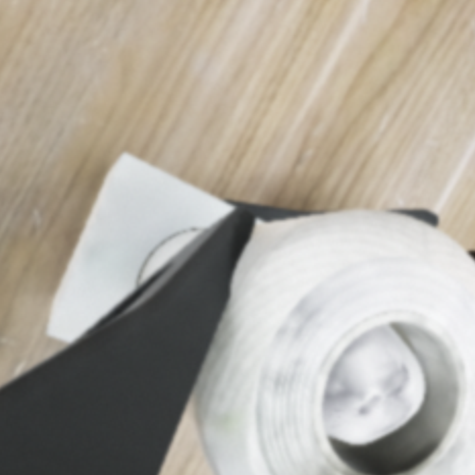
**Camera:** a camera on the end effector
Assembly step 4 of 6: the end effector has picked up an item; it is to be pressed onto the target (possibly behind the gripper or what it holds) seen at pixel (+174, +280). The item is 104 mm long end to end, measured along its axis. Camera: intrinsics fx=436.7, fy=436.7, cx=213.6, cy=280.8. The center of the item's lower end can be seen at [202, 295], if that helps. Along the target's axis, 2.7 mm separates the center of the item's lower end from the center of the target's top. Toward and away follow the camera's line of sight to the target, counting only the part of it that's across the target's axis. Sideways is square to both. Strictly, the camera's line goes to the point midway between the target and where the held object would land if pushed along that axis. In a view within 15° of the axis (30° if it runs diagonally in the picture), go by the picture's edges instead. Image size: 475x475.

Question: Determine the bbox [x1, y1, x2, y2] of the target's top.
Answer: [44, 150, 286, 393]
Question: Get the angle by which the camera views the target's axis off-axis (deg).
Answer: 15 degrees
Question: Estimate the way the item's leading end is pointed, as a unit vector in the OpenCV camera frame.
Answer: [-0.26, -0.10, 0.96]
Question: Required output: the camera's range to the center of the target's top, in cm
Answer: 15.5 cm
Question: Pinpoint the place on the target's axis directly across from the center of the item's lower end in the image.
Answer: [175, 281]
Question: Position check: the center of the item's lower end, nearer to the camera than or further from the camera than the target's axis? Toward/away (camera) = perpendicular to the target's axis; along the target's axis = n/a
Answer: further
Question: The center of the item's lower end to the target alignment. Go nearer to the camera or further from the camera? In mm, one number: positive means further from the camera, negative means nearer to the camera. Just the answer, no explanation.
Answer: -11.2
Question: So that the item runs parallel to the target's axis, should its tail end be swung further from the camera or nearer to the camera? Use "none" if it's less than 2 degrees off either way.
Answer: further
